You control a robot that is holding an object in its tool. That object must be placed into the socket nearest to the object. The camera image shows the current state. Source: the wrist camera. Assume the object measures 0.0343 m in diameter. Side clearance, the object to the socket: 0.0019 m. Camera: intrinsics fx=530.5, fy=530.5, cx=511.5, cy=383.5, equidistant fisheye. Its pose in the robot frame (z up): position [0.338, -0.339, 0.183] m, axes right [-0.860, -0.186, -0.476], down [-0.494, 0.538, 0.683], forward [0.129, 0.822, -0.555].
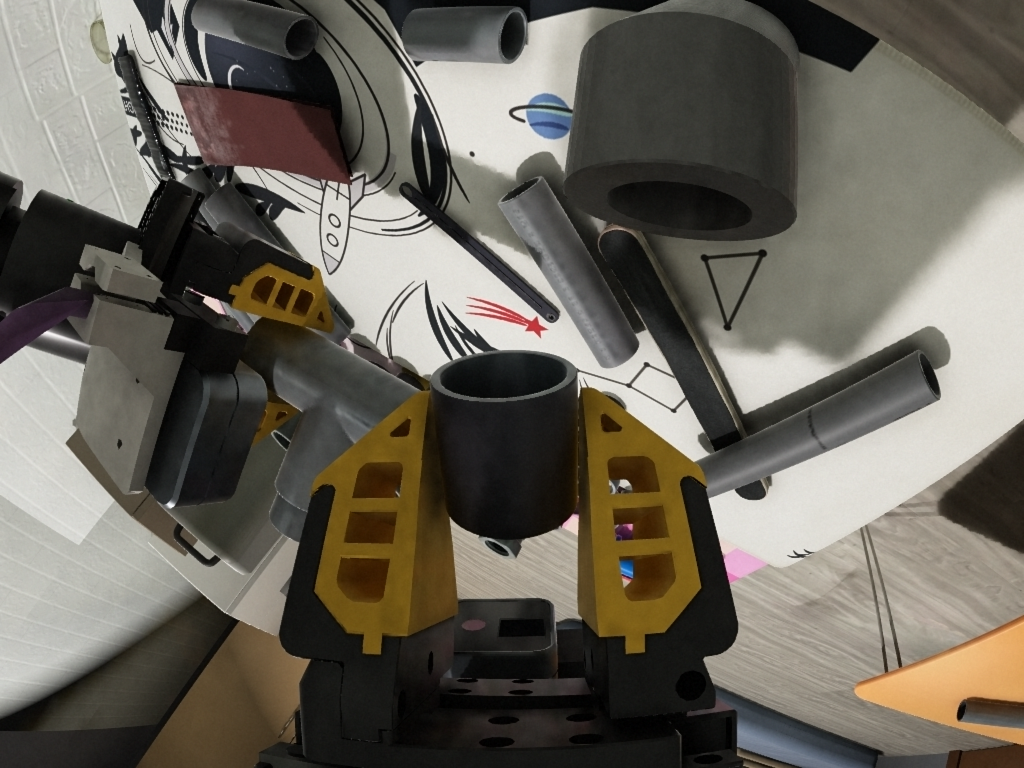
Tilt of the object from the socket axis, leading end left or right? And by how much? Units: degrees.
Left, 8 deg
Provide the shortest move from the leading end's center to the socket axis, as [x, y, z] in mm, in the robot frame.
[-34.2, 0.9, -17.8]
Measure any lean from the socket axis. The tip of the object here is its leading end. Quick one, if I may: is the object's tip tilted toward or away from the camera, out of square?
Toward
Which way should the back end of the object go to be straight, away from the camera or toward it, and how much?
Toward the camera, 20 degrees.
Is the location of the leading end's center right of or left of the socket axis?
Left
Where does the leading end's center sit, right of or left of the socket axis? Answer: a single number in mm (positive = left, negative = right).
36.9
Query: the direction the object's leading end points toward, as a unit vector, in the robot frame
[0.46, -0.79, -0.40]
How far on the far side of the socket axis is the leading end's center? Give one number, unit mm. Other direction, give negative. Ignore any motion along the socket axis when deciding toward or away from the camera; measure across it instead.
-11.2
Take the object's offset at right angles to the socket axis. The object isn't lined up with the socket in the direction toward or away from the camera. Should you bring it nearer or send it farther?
Farther
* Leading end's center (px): (503,372)
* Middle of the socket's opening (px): (679,208)
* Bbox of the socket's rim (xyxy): [605, 181, 752, 230]
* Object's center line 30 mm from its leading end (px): (510,482)
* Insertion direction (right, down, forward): [0.14, -0.99, -0.06]
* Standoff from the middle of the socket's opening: 47.9 mm
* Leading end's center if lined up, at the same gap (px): (655,394)
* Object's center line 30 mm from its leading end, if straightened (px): (485,497)
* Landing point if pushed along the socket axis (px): (532,174)
